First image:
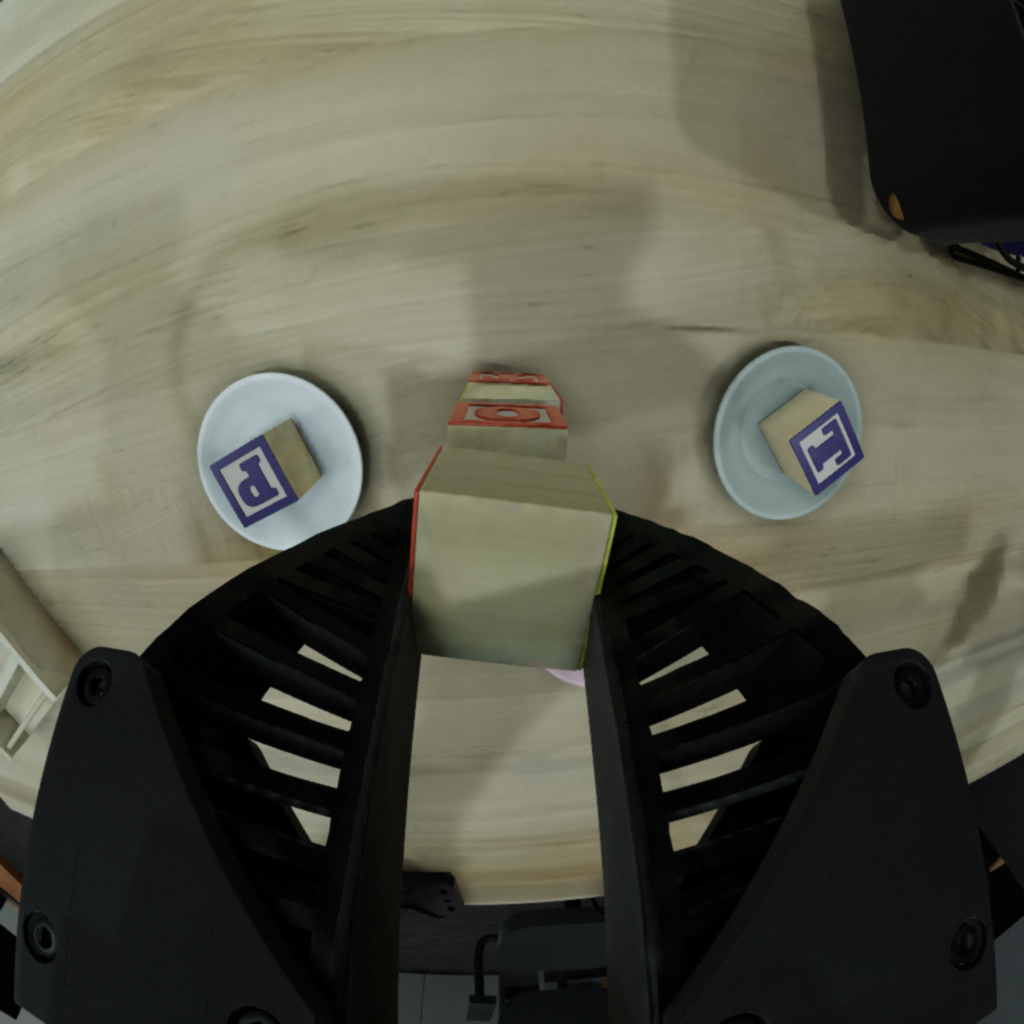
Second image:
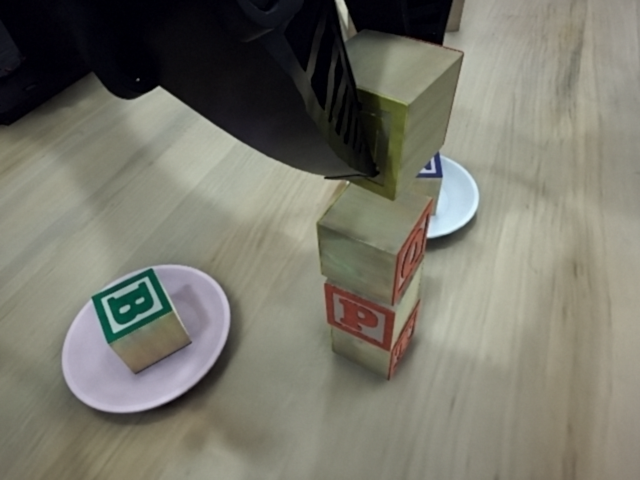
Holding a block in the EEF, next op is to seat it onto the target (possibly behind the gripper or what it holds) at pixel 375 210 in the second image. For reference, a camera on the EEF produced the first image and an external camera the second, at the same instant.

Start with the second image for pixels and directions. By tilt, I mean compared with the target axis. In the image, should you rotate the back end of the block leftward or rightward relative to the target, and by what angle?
Leftward, 2°
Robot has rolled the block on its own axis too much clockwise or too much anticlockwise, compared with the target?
clockwise
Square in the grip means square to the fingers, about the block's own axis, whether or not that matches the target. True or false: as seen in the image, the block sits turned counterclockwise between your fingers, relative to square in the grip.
False
